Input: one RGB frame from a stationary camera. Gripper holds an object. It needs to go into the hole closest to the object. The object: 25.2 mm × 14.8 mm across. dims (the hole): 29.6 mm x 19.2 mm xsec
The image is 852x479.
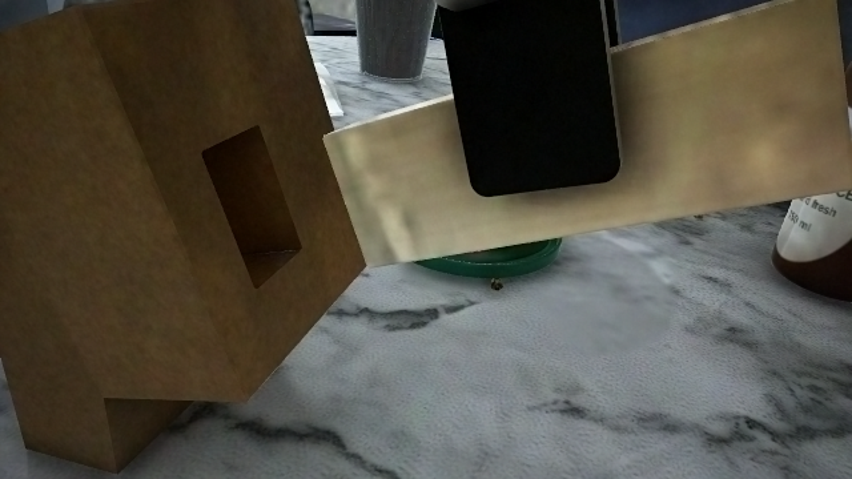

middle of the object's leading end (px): x=362, y=193
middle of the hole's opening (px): x=257, y=205
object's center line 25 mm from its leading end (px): x=487, y=164
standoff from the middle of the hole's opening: 26.4 mm
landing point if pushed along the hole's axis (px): x=250, y=208
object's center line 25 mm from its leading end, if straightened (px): x=490, y=176

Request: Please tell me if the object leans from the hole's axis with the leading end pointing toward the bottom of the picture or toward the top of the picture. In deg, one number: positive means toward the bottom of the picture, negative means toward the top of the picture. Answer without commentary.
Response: 5

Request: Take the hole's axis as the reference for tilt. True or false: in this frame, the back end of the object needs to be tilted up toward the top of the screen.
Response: False

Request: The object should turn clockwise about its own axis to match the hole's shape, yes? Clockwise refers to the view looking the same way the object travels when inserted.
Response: no

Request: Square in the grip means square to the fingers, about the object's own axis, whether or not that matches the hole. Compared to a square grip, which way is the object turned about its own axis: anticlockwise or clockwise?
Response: anticlockwise

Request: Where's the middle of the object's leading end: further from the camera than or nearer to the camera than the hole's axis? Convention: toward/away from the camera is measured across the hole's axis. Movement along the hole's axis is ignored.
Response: nearer

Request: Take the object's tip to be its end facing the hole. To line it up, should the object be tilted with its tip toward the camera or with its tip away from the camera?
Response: Tilt it 2° with its tip toward the camera.

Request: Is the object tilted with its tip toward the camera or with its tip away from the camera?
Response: It's tilted 2° with its tip away from the camera.

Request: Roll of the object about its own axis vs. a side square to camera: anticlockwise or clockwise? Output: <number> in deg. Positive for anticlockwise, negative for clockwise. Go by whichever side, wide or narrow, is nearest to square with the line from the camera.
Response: 11
